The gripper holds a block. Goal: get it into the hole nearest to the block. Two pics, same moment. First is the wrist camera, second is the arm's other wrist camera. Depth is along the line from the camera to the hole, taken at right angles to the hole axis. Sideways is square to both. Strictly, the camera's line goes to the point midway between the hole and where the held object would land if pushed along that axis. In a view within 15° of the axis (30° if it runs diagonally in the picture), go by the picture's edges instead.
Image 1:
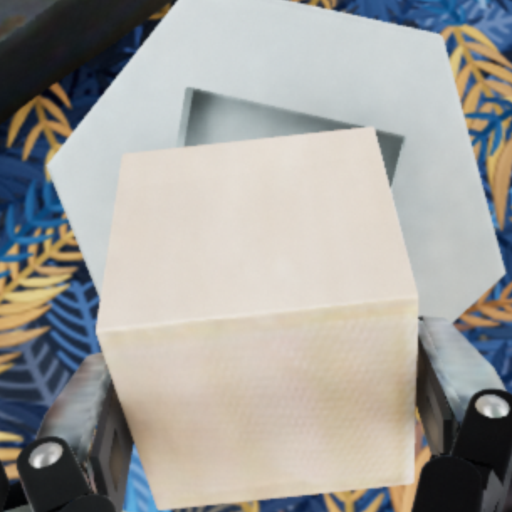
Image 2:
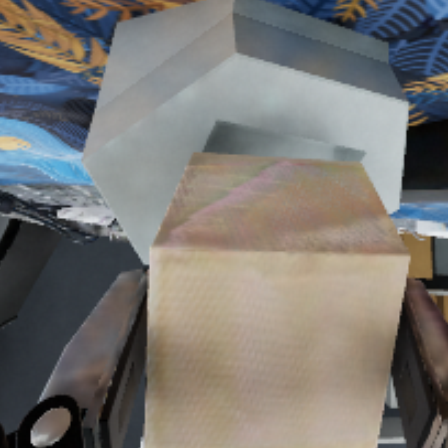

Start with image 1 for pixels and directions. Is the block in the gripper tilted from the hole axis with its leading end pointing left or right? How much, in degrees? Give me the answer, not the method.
20° left

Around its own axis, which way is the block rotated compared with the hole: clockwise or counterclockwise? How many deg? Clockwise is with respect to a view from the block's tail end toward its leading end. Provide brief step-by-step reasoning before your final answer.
Across its leading end, its midline runs from (147, 249) to (376, 225)
Matched to the hole, that would run from (145, 224) to (372, 249)
So it's rolled about 16° counterclockwise
So: 16° counterclockwise

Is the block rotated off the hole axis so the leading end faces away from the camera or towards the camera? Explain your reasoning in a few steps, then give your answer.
Leading end at (261, 237)
50 mm back along its center line: (270, 386)
If it were straight, that would be at (224, 302)
The difference has a component of 61.0 px away from the camera
At about 4.43 px/mm, that's 61.0 / 4.43 = 13.8 mm
Its tail end leans asin(13.8 / 50) = 16° that way, so its leading end points towards the camera
So: towards

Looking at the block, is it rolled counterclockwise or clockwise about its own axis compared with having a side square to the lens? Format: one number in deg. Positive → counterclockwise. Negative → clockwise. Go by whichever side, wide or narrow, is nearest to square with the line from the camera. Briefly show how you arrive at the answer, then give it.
Across its leading end, its midline runs from (147, 249) to (376, 225)
Square to the camera, that would run from (146, 244) to (376, 230)
So it's rolled about 3° counterclockwise
So: 3
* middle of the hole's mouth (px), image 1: (272, 219)
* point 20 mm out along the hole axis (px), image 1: (262, 238)
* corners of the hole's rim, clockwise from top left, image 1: (185, 86), (406, 136), (353, 343), (151, 294)
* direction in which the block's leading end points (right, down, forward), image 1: [-0.06, -0.66, 0.74]
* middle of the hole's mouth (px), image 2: (266, 190)
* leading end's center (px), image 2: (272, 233)
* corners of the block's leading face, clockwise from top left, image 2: (192, 151), (362, 161), (341, 305), (184, 304)
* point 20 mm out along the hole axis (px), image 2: (272, 233)
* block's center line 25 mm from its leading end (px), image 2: (273, 276)
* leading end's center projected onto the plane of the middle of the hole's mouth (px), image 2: (266, 190)
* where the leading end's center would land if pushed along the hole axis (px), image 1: (272, 218)
